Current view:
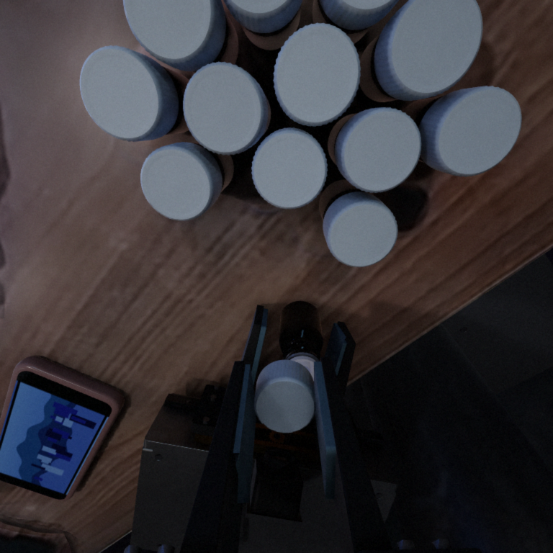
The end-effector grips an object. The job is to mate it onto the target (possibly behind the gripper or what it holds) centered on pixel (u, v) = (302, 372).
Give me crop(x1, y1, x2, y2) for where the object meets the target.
crop(220, 340, 340, 460)
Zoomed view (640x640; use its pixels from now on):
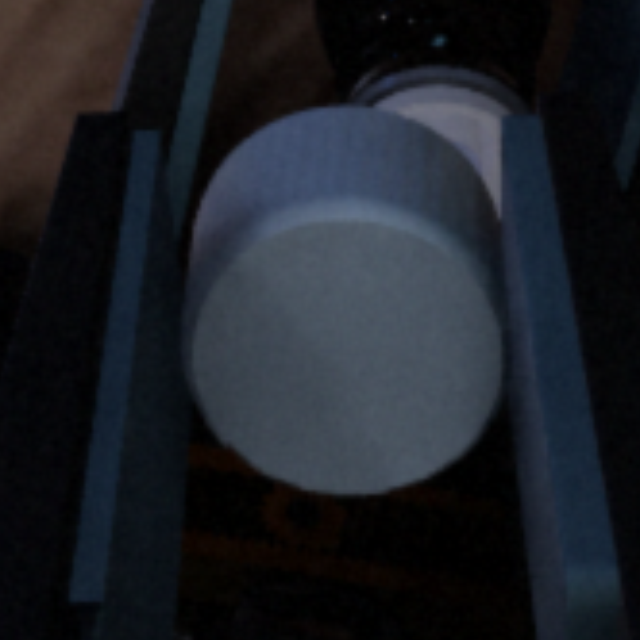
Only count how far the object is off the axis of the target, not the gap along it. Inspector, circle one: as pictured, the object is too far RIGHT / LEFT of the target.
Left
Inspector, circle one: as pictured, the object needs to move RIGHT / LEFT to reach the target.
Right
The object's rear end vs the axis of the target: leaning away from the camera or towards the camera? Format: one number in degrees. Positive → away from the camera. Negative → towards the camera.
-15
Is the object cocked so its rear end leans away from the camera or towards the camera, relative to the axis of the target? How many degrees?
15° towards
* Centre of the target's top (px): x=439, y=171
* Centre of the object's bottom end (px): x=347, y=245
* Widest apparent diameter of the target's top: 183 px
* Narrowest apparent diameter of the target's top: 134 px
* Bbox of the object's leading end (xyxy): [193, 104, 502, 381]
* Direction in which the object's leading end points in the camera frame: [0.03, -0.21, 0.98]
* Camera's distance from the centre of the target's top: 15.9 cm
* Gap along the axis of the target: 9.1 mm
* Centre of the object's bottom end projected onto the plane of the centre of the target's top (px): x=349, y=169
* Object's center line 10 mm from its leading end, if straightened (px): x=345, y=338
